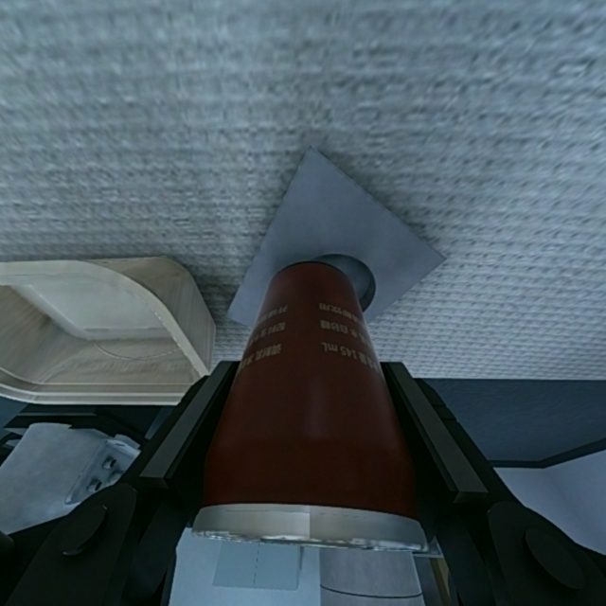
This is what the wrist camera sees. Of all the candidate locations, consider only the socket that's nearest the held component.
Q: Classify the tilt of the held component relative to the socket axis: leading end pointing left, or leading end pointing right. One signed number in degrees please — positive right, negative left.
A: 0.6
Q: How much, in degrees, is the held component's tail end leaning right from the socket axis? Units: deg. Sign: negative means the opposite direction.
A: -0.6
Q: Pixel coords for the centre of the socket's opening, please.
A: (331, 294)
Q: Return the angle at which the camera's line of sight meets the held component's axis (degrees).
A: 36.5 deg
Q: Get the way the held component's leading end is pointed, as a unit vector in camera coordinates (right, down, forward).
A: [0.04, -0.60, 0.80]
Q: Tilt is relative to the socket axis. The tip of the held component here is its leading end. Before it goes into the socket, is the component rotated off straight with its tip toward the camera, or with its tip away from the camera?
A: It's rotated with its tip away from the camera.
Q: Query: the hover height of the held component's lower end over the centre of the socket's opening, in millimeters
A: 13.7 mm
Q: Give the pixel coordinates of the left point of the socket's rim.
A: (288, 298)
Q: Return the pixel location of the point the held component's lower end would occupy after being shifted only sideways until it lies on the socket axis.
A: (333, 308)
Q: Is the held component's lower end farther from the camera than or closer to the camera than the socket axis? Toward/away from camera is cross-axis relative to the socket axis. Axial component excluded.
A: Closer
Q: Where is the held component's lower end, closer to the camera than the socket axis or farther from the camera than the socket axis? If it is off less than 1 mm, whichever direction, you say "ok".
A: Closer
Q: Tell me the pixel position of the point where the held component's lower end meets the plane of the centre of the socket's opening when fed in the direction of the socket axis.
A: (310, 288)
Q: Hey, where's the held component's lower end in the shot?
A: (310, 301)
